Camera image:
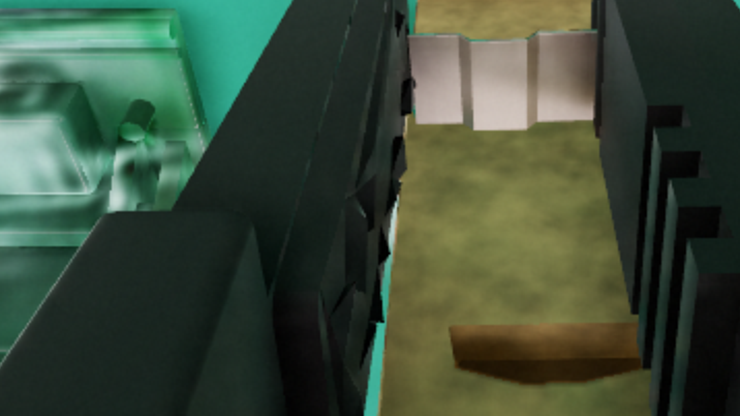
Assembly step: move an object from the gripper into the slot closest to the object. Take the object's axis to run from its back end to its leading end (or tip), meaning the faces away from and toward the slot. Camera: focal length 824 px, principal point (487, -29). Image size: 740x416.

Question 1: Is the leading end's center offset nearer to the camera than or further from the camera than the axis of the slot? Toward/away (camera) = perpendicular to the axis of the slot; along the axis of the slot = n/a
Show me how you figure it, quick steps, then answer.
Leading end at (508, 116), slot at (557, 352)
Gap along the axis ≈ 17.7 mm
Pushed straight in, it lands at (508, 239)
Its miss has a component of 110.2 px further from the camera
Scale that way ≈ 9.46 px/mm
Offset = 110.2 / 9.46 = 11.6 mm
Answer: further
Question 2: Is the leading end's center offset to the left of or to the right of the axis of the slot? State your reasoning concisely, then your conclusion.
Leading end at (508, 116), slot at (557, 352)
Gap along the axis ≈ 17.7 mm
Pushed straight in, it lands at (508, 239)
Its miss has a component of 51.6 px to the left
Scale that way ≈ 10.49 px/mm
Offset = 51.6 / 10.49 = 4.9 mm
Answer: left
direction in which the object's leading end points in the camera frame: [0.02, 0.81, 0.59]
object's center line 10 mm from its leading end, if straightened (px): (507, 30)
